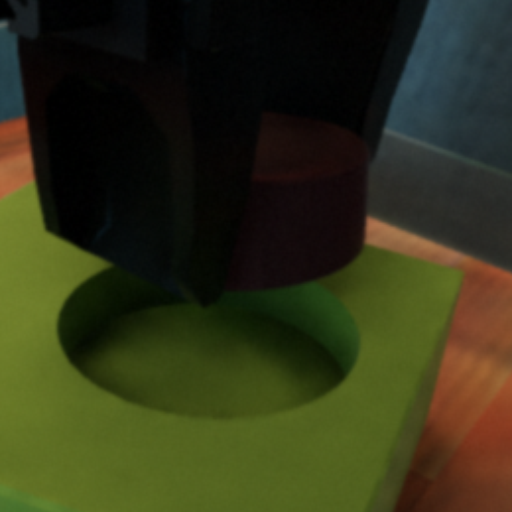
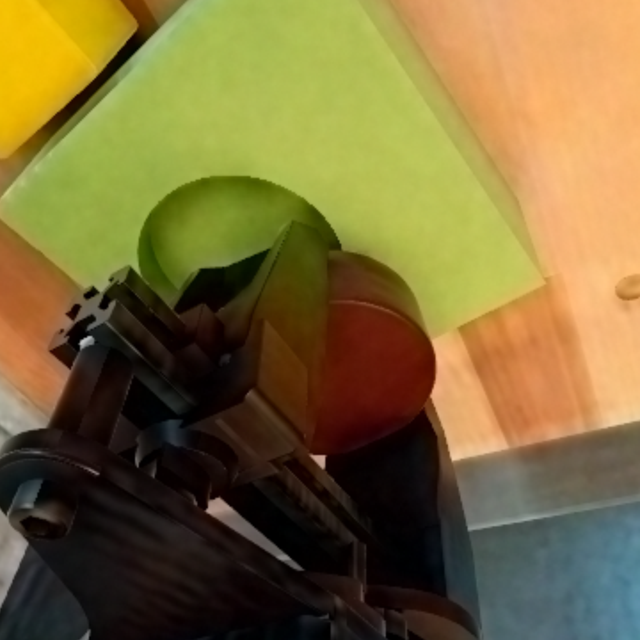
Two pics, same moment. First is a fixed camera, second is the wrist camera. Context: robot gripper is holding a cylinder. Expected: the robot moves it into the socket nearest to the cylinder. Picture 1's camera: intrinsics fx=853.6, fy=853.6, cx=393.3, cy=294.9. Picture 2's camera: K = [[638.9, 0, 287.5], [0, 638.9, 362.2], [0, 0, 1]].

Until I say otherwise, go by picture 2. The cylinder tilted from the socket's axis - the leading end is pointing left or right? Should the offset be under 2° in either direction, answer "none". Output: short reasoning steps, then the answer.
Leading end at [322, 332]
10 mm back along its center line: [327, 364]
If it were straight, that would be at [320, 365]
The difference has a component of 6.7 px right
At about 5.05 px/mm, that's 6.7 / 5.05 = 1.3 mm
Its rear end leans asin(1.3 / 10) = 7° that way, so its leading end points left
Answer: left
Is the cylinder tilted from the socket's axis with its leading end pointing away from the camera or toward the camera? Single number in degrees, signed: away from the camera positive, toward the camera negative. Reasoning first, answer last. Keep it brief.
Leading end at [322, 332]
10 mm back along its center line: [327, 364]
If it were straight, that would be at [320, 365]
The difference has a component of 2.4 px toward the camera
At about 3.69 px/mm, that's 2.4 / 3.69 = 0.7 mm
Its rear end leans asin(0.7 / 10) = 4° that way, so its leading end points away from the camera
Answer: 4
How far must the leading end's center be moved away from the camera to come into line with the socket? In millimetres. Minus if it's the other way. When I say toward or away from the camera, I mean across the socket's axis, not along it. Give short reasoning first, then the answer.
Picture 2: leading end at [322, 332], socket at [241, 272]
Picture 1: leading end at [239, 240], socket at [215, 323]
Let g be the gap along the axis, d the offset away from picture 2's camera, and s the offset to the right in picture 2
s ≈ 18.4 mm
In picture 2 it looks 8.0 mm out along the axis: 0.6 g + 0.8 d - 0.1 s = 8.0
In picture 1 it looks 2.6 mm across the axis (right is positive): 0.93 d - 0.37 s = 2.6
Solving: g = 2.9 mm, d = 10.1 mm
Answer: -10.1
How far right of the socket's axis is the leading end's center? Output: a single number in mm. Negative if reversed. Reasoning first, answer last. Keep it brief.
Leading end at [322, 332], socket at [241, 272]
Gap along the axis ≈ 2.8 mm
Pushed straight in, it lands at [323, 324]
Its miss has a component of 89.1 px right
Scale that way ≈ 4.84 px/mm
Offset = 89.1 / 4.84 = 18.4 mm
Answer: 18.4
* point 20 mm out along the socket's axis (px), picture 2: [225, 337]
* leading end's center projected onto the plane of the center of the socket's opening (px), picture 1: [237, 255]
